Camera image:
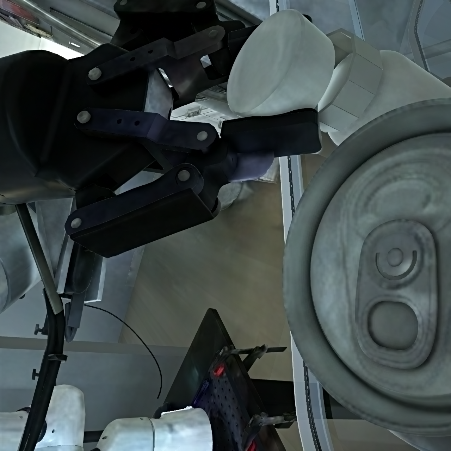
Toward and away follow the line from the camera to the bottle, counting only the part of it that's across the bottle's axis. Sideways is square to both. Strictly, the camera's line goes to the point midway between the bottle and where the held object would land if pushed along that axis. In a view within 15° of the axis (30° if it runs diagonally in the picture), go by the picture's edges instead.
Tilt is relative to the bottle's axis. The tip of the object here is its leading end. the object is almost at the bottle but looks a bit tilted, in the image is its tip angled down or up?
its tip is angled down.
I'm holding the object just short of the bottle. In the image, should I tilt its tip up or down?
Up
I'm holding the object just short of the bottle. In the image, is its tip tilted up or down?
Down
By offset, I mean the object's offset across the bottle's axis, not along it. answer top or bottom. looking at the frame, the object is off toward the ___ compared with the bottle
bottom
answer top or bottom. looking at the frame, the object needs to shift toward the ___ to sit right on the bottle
top
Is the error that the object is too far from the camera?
Yes
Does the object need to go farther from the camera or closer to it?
Closer to the camera, by 4 mm.
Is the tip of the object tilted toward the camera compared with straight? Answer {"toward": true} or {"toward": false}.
{"toward": false}
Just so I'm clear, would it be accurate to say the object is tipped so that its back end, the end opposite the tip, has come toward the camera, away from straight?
Yes
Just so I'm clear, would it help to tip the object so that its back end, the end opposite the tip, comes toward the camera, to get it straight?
No
